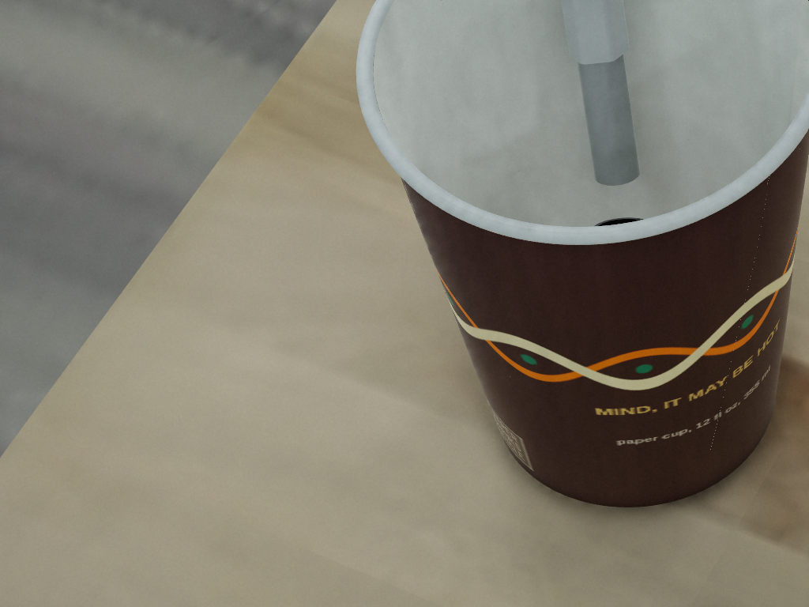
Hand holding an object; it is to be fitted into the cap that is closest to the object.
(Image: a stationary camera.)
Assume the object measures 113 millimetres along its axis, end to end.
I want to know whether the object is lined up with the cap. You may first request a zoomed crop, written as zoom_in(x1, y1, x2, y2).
zoom_in(479, 0, 809, 330)
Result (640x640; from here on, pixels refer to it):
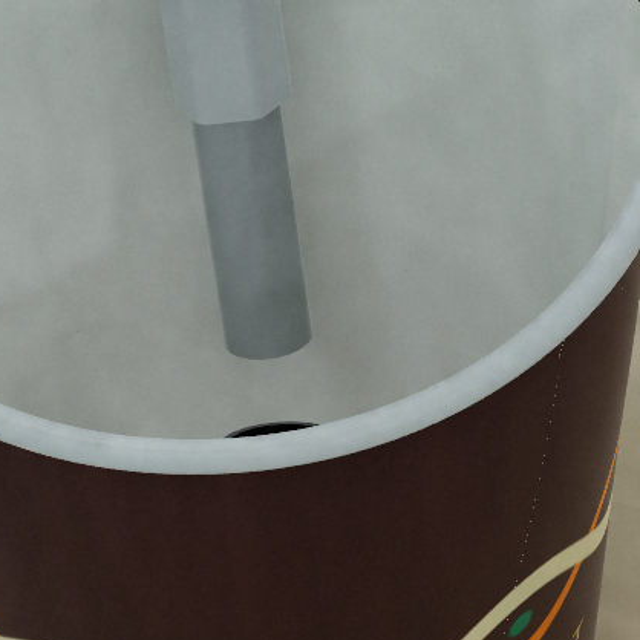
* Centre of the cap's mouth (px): (277, 440)
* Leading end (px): (268, 338)
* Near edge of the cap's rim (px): (279, 457)
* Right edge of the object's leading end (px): (313, 332)
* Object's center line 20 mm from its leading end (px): (242, 161)
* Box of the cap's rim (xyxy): [227, 424, 328, 457]
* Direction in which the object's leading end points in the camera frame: [0.16, 0.86, 0.49]
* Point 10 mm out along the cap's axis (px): (270, 347)
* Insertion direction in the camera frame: [0.10, 0.93, 0.34]
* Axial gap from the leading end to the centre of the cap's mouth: 1.17 cm
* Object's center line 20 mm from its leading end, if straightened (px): (253, 147)
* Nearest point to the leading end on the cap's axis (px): (269, 331)
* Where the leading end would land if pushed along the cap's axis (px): (277, 447)
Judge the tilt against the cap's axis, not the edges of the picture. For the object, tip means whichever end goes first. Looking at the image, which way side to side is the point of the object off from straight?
Right
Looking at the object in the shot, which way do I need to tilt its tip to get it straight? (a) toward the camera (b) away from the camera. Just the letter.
a
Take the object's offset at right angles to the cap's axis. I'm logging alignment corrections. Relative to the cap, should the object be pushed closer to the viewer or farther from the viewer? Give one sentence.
It should be pushed farther from the viewer.
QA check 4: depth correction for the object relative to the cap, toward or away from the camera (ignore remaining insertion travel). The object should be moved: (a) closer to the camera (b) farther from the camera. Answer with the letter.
b
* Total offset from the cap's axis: 0.21 cm
